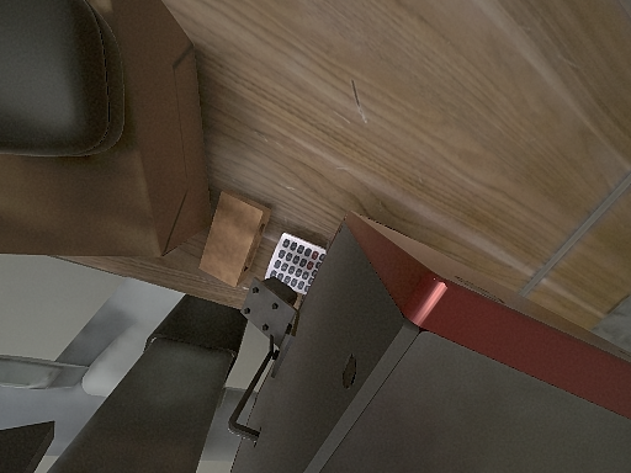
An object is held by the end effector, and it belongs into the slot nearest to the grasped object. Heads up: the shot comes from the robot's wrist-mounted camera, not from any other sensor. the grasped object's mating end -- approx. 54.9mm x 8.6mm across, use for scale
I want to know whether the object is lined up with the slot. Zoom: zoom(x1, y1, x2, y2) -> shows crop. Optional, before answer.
zoom(190, 190, 320, 320)
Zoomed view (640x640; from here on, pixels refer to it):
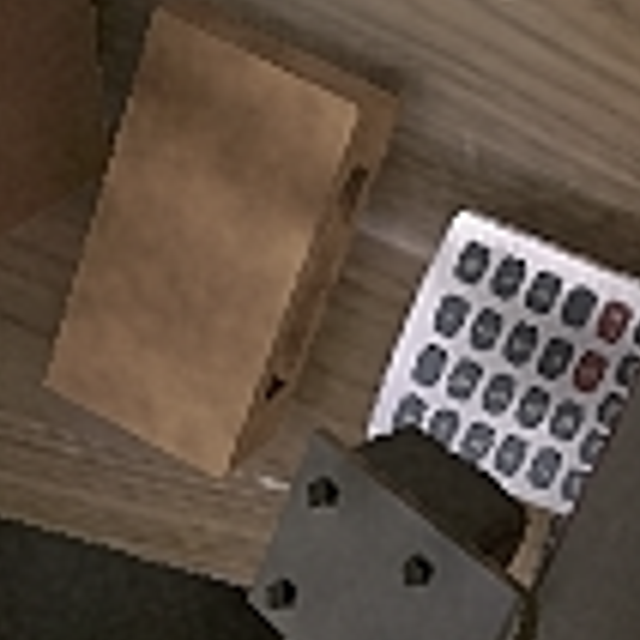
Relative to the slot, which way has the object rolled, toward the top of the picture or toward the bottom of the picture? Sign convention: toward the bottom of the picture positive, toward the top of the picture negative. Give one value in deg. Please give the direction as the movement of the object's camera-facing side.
-2
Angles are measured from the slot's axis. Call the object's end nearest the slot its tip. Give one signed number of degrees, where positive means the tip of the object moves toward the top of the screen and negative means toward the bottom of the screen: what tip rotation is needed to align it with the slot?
5
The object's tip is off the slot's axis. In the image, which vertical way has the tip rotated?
Down
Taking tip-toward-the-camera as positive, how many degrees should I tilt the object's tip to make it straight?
-10 degrees
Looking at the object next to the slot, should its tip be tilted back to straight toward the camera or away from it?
Its tip should be tilted back away from the camera.
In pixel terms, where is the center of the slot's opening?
(315, 286)
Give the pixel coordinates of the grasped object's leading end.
(406, 320)
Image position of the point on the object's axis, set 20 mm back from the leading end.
(496, 356)
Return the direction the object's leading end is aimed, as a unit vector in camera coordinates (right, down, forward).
[-0.91, -0.39, -0.11]
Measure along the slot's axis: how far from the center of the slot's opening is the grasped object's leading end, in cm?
2.0 cm
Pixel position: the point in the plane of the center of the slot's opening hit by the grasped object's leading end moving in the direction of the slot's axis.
(320, 275)
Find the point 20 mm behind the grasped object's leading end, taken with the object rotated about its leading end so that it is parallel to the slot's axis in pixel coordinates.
(492, 364)
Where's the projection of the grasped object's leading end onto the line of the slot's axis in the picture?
(401, 330)
